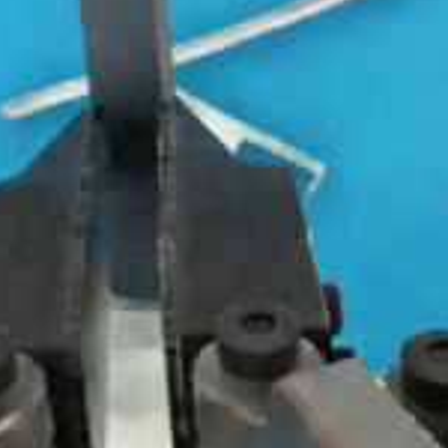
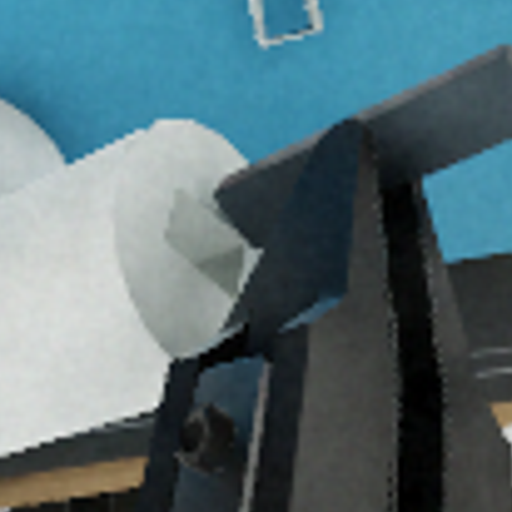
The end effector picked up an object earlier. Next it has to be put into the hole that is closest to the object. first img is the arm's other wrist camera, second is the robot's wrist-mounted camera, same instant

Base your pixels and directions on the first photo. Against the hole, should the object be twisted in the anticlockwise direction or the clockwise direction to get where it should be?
anticlockwise
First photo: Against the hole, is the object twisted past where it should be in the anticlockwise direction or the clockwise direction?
clockwise
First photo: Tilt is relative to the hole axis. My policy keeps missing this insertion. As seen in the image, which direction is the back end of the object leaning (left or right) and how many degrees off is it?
Left, 3 degrees
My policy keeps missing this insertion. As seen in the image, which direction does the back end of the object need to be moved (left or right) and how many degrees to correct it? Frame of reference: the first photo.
Right, 3 degrees
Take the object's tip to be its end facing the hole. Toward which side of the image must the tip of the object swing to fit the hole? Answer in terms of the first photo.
Left
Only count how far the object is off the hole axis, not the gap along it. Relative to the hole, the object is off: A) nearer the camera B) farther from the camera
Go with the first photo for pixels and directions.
B
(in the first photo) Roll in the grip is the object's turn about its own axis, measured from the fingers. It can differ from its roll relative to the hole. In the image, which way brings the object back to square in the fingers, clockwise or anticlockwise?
anticlockwise
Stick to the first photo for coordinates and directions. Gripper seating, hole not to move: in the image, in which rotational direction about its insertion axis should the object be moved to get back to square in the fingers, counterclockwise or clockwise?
Counterclockwise
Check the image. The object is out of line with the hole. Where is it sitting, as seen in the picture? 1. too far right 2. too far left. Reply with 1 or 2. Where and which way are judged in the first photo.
1
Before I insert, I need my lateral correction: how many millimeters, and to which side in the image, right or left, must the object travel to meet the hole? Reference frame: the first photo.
2.6 mm, left
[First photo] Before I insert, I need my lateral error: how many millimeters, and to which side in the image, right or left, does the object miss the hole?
2.6 mm, right
